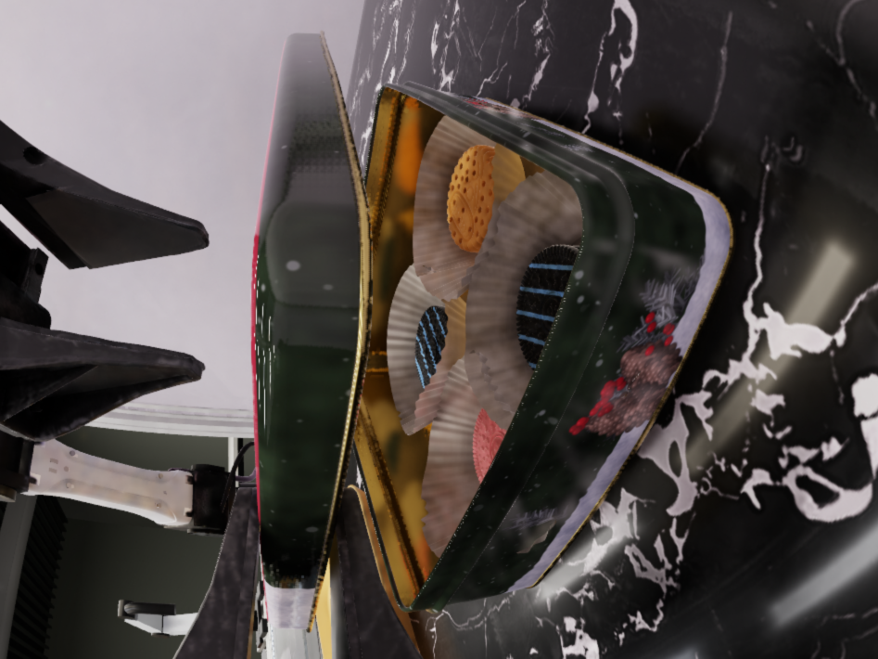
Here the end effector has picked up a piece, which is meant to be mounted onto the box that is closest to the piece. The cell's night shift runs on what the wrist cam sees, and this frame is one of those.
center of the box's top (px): (398, 324)
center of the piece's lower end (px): (322, 324)
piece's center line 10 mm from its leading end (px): (294, 323)
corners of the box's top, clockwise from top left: (379, 77), (606, 189), (400, 624), (329, 363)
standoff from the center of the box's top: 33.4 mm
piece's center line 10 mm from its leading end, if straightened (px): (294, 323)
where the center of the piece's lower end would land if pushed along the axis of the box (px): (412, 326)
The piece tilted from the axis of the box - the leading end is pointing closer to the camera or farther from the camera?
closer
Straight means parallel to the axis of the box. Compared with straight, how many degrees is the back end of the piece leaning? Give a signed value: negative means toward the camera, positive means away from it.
+9°
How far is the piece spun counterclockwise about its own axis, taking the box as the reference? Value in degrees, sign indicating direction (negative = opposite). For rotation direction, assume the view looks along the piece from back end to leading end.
-9
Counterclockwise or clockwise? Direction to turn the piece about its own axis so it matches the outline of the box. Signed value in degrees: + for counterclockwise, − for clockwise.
9
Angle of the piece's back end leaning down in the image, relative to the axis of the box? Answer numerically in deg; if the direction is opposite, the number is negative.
1
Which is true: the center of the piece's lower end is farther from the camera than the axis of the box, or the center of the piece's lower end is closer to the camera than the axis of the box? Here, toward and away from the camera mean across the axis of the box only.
closer
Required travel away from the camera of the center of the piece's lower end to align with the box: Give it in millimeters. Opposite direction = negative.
14.8
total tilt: 9°
